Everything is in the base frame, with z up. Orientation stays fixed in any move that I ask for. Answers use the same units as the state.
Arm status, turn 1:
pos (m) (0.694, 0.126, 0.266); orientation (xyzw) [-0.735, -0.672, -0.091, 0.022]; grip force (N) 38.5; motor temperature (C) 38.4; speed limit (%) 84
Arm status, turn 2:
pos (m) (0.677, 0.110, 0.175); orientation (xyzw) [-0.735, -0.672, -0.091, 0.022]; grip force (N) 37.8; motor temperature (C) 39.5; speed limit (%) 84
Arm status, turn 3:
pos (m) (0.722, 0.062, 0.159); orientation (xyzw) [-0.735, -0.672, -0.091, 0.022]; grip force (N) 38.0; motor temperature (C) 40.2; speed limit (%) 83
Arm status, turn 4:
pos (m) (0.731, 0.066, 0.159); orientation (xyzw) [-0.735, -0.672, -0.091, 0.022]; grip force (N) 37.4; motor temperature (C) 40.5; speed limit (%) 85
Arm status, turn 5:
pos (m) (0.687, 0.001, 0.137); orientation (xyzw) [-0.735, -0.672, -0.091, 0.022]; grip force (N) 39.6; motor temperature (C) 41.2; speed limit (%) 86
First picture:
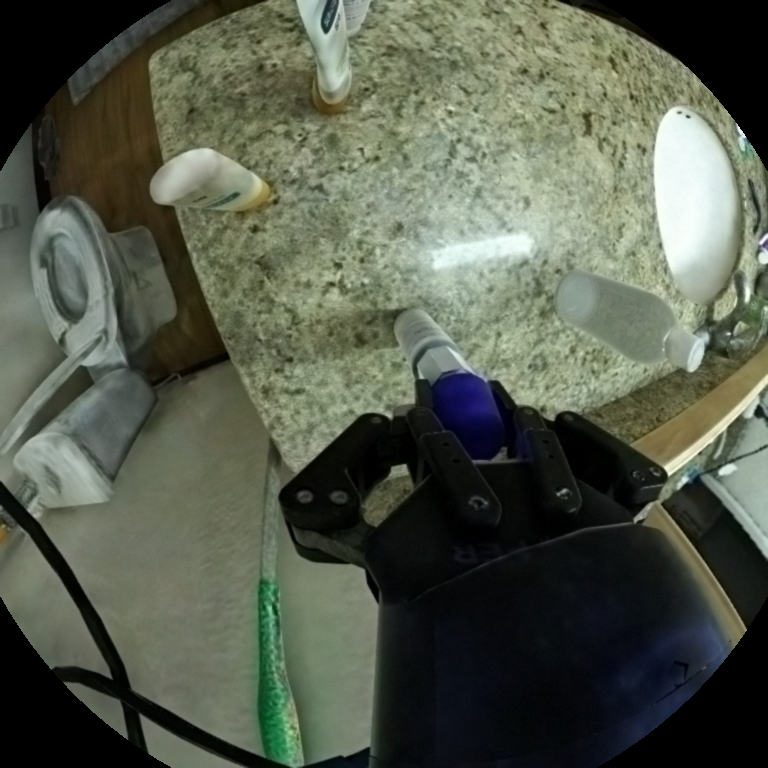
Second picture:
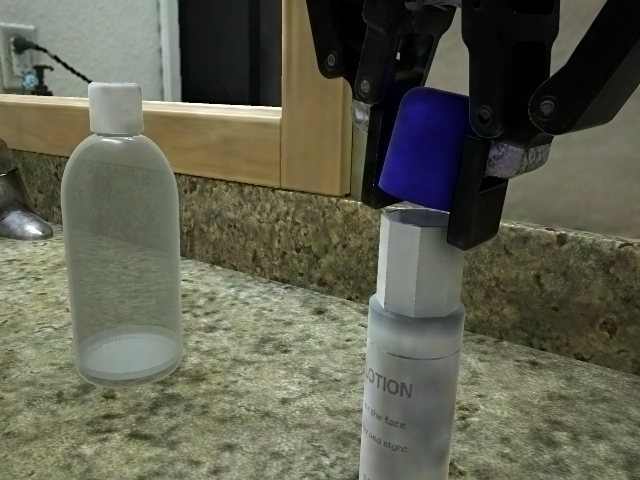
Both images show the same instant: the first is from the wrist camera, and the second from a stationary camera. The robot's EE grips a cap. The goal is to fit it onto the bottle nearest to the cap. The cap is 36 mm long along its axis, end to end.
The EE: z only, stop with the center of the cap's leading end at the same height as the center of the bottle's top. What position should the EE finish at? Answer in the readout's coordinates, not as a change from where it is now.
(0.687, 0.001, 0.130)
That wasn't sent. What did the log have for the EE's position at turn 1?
(0.694, 0.126, 0.266)
